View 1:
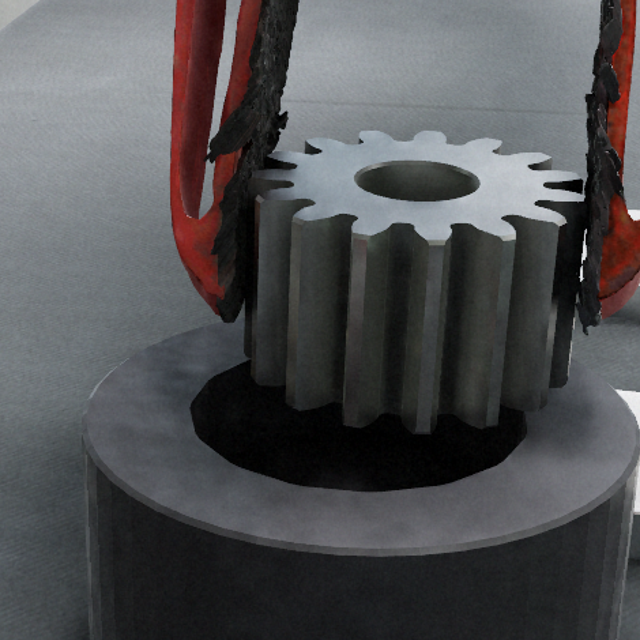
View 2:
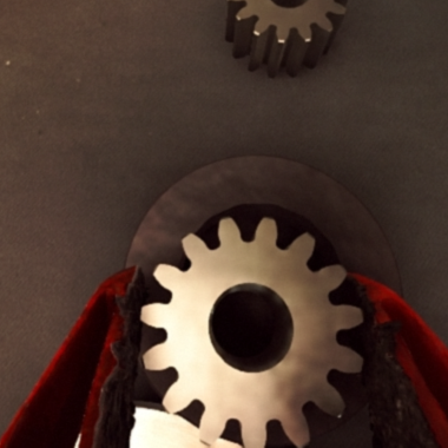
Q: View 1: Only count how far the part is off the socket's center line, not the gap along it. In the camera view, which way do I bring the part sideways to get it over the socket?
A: To the left
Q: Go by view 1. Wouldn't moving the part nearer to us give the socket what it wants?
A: Yes
